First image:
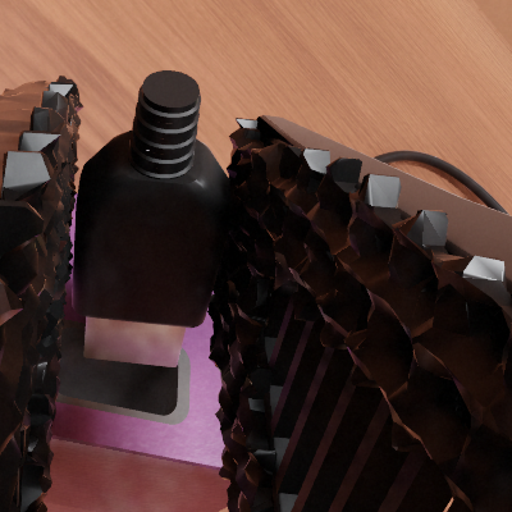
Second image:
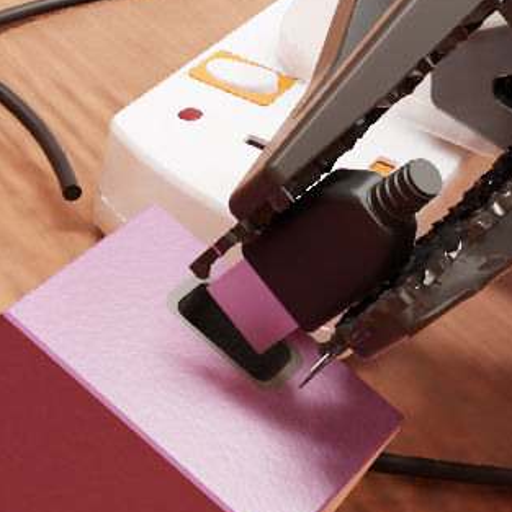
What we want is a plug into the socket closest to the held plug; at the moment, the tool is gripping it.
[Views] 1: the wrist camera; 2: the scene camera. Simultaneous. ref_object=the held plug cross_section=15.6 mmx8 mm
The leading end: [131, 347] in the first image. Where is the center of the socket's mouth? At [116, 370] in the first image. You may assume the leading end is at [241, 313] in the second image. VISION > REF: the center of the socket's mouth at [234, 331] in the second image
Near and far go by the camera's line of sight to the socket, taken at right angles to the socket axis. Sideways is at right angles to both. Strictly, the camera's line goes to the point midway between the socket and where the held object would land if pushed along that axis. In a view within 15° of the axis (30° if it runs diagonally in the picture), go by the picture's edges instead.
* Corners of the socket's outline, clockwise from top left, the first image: [58, 324], [179, 350], [176, 418], [49, 392]
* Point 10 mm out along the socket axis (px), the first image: [141, 341]
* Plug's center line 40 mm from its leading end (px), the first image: [166, 116]
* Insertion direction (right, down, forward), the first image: [-0.27, 0.53, 0.80]
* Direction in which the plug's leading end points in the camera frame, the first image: [-0.03, 0.67, 0.75]
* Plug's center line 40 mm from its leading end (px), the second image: [410, 187]
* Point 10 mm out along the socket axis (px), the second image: [265, 286]
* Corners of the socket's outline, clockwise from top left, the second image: [171, 306], [206, 277], [297, 355], [263, 386]
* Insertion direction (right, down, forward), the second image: [-0.43, 0.68, 0.59]
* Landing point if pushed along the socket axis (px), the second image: [227, 334]
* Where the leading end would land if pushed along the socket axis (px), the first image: [120, 360]

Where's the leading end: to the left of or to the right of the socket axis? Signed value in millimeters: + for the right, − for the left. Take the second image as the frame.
-0.6

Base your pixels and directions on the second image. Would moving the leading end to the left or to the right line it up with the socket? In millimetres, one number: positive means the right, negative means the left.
0.6

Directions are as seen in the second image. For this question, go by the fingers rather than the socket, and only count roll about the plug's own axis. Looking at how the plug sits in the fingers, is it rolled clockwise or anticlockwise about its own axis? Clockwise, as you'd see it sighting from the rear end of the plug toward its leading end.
Clockwise

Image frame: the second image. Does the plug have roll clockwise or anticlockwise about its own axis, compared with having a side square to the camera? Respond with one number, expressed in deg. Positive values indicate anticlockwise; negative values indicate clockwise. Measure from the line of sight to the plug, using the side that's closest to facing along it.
2.4

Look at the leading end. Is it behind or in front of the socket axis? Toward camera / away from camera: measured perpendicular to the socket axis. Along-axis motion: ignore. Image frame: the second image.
In front

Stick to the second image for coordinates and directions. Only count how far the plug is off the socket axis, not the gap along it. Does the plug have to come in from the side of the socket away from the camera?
No

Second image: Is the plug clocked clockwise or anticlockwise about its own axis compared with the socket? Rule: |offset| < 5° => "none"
none

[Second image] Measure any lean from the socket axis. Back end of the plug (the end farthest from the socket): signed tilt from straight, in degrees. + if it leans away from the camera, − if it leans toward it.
-9.4°

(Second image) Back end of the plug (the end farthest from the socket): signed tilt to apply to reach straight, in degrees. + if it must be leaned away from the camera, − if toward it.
9.4°

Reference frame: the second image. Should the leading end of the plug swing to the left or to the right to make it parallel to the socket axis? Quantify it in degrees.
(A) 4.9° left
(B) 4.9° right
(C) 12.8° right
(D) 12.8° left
C

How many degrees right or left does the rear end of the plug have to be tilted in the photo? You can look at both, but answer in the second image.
12.8° left.
